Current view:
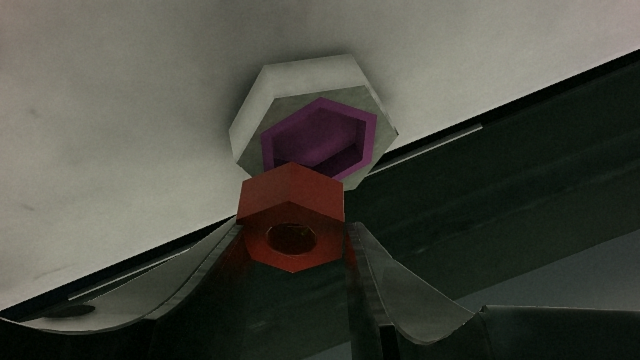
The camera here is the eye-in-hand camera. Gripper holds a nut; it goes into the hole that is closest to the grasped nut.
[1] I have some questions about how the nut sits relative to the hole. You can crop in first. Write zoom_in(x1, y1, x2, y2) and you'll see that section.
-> zoom_in(130, 30, 460, 360)
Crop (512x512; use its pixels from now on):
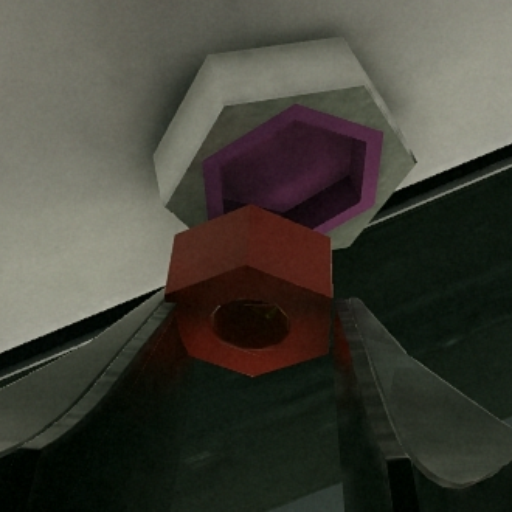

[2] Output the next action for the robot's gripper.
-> Tilt the nut's back end 14° right and 4° to the far side, pivoting on its leading end. Shift the nut 11.9 mm right and 1.7 mm to the near side. Then slide it straight in.
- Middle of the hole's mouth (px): (294, 184)
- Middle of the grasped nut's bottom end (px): (254, 265)
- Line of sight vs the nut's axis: 49°
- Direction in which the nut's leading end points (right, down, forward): [0.02, -0.73, 0.69]
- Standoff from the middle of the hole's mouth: 14.9 mm
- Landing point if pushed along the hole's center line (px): (238, 208)
